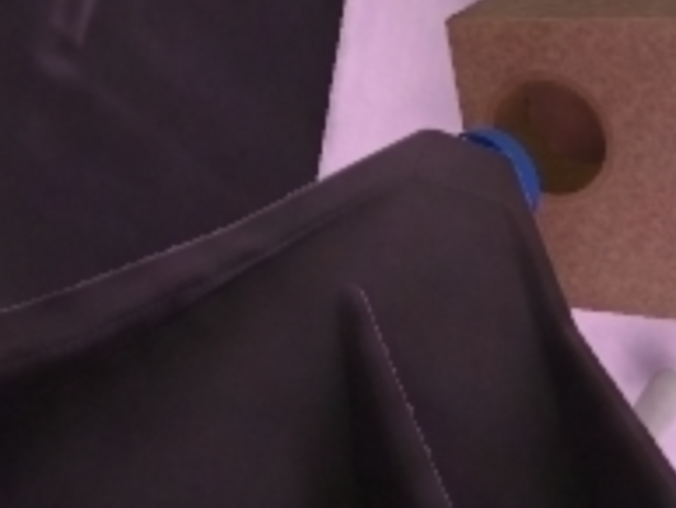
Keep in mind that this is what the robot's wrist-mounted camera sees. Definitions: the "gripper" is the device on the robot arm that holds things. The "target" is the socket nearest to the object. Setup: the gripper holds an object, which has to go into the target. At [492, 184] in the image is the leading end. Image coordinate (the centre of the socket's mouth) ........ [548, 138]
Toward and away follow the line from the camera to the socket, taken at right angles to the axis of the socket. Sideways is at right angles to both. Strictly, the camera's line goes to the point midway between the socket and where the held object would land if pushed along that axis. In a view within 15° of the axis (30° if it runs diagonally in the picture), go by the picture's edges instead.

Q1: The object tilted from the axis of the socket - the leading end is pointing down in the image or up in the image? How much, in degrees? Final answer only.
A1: 13° down
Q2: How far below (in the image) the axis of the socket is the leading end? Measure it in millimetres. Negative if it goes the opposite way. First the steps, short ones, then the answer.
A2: Leading end at [492, 184], socket at [548, 138]
Gap along the axis ≈ 15.5 mm
Pushed straight in, it lands at [544, 137]
Its miss has a component of 2.7 px up in the image
Scale that way ≈ 7.45 px/mm
Offset = 2.7 / 7.45 = 0.4 mm
Final answer: -0.4
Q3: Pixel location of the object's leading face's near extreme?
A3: [528, 152]
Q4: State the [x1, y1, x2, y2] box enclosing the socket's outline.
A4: [492, 79, 606, 195]
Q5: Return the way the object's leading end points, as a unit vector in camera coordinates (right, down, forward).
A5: [0.60, -0.24, 0.76]
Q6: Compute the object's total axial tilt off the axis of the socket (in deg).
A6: 13
